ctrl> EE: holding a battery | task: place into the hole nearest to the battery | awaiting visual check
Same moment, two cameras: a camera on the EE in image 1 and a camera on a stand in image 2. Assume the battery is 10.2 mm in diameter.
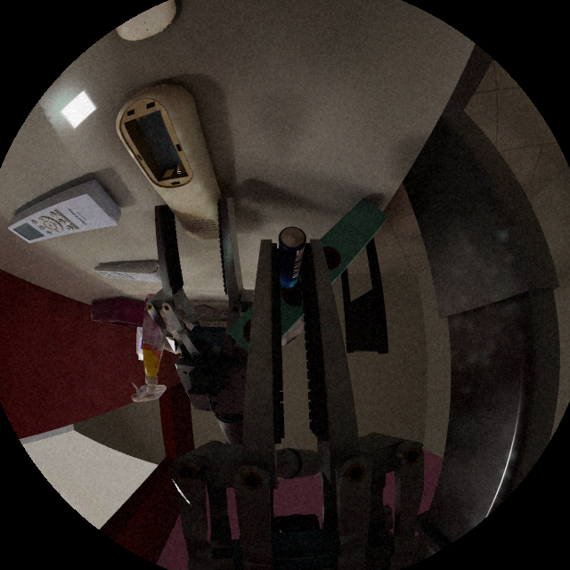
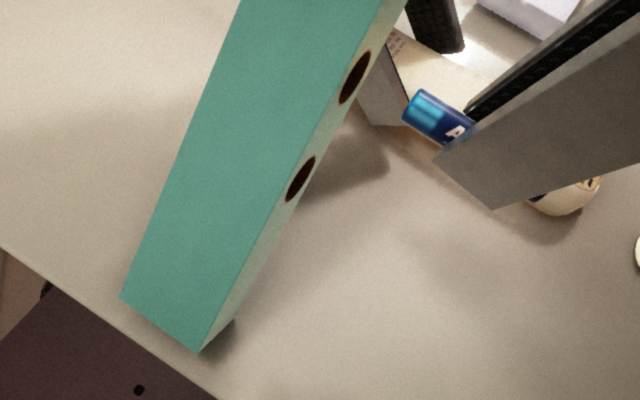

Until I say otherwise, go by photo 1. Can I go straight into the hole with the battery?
No. Swing the battery's back end 3° toward the viewer, pivoting on its leading end. Shift the battery 5.7 mm to the right and 2.4 mm toward the viewer. Then guide it straight in.
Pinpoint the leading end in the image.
[288, 279]
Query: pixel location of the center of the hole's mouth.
[295, 292]
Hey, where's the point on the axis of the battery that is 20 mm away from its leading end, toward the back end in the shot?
[289, 263]
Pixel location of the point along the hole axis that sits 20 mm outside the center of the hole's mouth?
[298, 283]
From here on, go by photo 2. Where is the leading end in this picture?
[409, 103]
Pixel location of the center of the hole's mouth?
[354, 78]
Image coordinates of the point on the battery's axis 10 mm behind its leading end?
[440, 122]
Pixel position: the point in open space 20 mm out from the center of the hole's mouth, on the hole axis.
[418, 115]
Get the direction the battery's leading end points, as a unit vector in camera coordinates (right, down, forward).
[-0.83, -0.55, 0.10]
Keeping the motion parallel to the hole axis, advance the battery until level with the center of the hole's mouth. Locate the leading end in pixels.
[361, 75]
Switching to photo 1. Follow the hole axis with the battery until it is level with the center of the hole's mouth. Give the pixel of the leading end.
[286, 287]
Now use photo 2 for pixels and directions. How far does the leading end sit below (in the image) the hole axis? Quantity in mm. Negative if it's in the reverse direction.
-1.5
